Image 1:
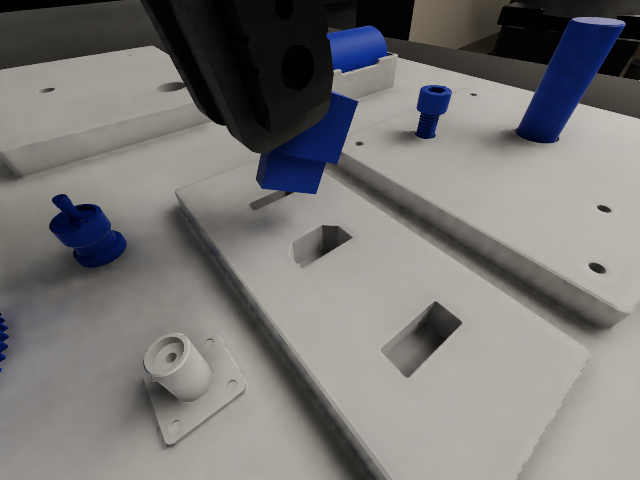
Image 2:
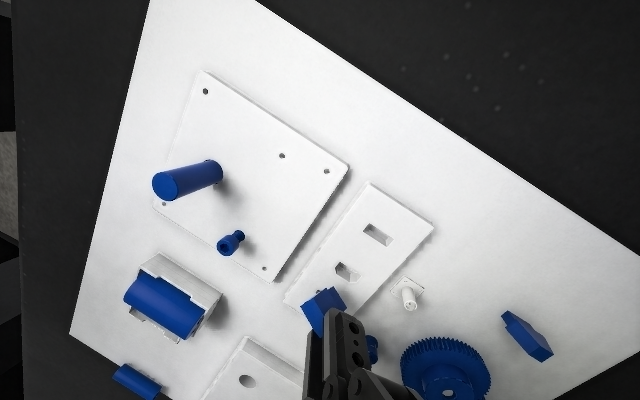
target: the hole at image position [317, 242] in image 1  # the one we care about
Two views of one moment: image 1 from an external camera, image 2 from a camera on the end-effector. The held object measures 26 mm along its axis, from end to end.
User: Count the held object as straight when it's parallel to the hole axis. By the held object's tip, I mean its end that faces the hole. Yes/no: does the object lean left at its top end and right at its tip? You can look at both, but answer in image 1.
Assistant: no
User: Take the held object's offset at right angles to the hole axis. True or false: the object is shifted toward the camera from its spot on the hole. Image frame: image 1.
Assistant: False
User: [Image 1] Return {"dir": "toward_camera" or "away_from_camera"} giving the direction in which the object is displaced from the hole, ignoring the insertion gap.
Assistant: {"dir": "away_from_camera"}
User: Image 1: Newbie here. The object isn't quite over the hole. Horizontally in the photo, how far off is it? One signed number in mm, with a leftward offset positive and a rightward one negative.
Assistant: +7.9 mm
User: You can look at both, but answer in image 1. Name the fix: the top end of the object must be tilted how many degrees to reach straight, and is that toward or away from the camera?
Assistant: 14 degrees toward the camera
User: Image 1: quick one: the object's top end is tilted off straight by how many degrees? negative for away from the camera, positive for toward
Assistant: -14°
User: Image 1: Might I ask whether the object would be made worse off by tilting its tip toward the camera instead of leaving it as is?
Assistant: Yes
